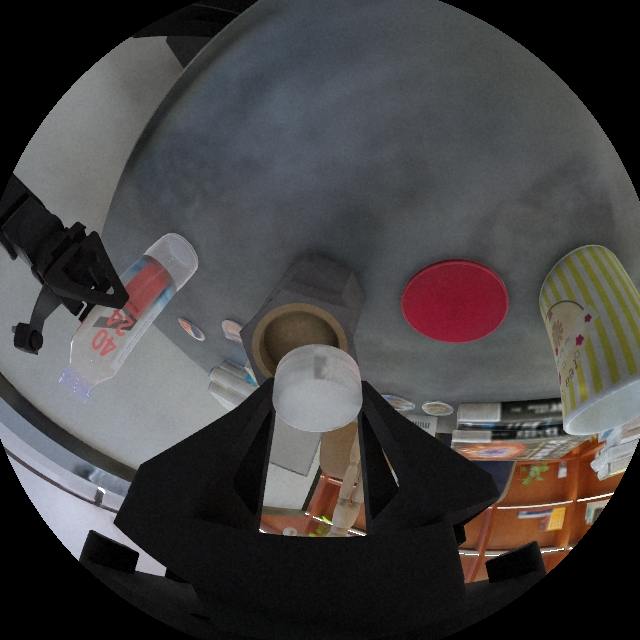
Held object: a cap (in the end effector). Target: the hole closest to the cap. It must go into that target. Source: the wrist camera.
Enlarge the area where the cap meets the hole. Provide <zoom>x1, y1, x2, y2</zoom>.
<zoom>220, 270, 430, 480</zoom>
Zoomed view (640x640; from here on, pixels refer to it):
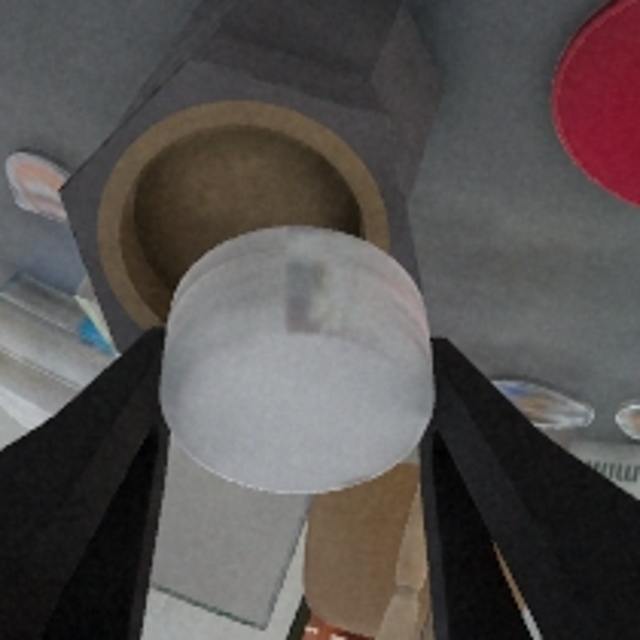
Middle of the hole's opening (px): [241, 246]
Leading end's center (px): [298, 328]
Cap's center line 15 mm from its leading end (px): [297, 394]
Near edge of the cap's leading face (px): [313, 221]
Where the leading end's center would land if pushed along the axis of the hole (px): [298, 280]
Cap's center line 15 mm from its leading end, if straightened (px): [297, 379]

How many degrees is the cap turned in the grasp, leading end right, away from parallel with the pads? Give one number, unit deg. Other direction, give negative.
0

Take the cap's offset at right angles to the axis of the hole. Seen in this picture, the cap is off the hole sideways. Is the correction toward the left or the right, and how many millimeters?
Toward the left, 11.3 mm

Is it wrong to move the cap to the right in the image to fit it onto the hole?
Yes

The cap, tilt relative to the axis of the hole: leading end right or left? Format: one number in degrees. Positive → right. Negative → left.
-1

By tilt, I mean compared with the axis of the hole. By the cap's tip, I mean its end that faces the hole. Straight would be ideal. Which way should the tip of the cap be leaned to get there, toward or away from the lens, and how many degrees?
Away from the lens, 11°

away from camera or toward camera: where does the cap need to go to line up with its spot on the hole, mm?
toward camera, 5.7 mm
